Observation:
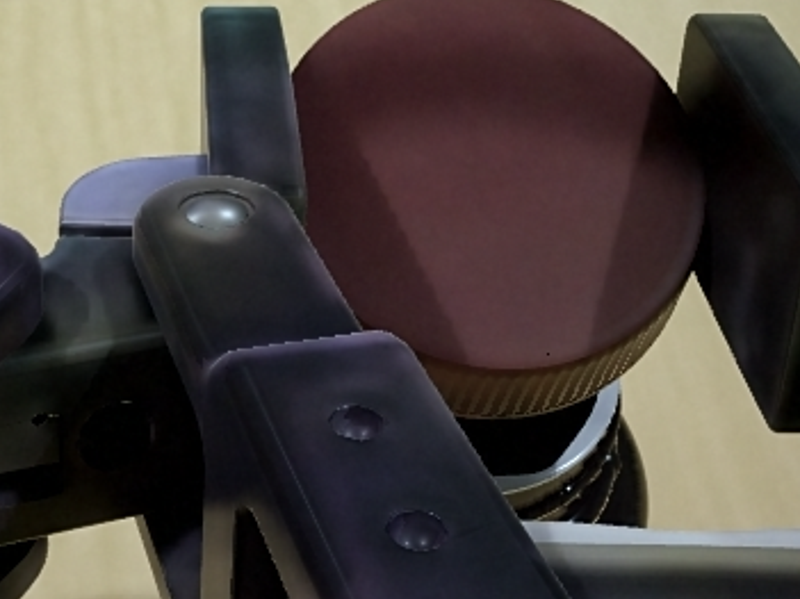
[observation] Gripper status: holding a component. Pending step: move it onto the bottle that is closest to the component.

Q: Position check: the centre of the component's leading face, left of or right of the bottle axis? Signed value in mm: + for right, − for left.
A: -0.2
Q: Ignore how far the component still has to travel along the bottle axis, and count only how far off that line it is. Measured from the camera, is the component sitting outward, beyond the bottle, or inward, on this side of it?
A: Inward
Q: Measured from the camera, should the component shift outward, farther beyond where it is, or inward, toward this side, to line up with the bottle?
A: Outward
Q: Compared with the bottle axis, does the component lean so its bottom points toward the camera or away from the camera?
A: Away
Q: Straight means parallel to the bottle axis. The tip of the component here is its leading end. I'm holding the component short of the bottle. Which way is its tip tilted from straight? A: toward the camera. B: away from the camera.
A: B
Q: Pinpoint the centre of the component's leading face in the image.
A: (468, 211)
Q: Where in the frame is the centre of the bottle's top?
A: (454, 353)
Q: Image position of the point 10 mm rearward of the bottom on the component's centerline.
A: (485, 165)
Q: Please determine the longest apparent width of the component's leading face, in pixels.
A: 439
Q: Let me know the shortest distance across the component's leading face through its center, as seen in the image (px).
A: 381
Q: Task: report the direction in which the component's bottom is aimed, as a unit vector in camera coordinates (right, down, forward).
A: [0.00, 0.52, 0.85]
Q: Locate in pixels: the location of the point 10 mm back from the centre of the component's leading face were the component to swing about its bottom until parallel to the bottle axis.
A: (476, 139)
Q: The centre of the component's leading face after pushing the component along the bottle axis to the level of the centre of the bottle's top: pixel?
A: (449, 374)
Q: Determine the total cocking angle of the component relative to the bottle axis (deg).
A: 17.5
